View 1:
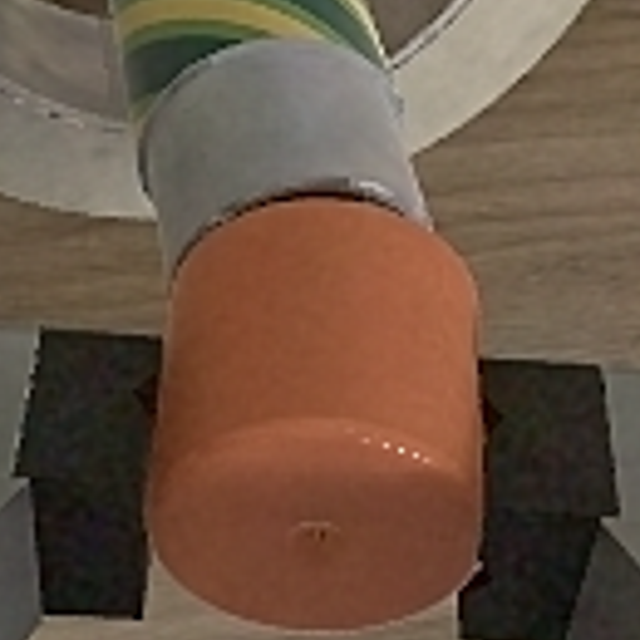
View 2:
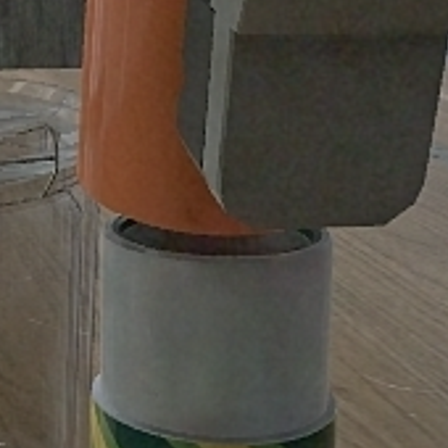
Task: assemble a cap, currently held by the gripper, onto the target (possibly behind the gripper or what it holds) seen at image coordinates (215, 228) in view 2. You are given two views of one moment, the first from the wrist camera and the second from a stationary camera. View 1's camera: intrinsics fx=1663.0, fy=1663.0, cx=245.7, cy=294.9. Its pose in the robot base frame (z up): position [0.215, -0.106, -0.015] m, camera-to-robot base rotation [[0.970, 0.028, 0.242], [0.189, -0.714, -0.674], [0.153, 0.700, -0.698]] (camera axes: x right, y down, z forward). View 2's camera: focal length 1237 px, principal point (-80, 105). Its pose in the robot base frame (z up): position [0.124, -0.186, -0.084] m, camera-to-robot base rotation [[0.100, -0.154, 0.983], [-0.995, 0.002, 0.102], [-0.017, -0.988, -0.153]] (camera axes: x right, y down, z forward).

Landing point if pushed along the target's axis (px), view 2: (199, 227)
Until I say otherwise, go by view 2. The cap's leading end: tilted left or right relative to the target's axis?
Left
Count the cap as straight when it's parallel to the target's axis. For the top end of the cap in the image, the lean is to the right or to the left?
right
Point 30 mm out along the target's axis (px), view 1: (376, 556)
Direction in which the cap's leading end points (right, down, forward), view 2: [-0.01, 0.93, 0.35]
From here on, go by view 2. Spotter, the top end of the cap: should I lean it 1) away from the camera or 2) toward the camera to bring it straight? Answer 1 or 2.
1
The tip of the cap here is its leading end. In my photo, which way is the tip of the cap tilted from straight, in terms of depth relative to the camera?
Away from the camera
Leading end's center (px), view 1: (323, 312)
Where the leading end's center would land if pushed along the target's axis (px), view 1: (312, 270)
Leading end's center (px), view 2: (200, 180)
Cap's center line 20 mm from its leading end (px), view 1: (317, 497)
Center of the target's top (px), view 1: (306, 284)
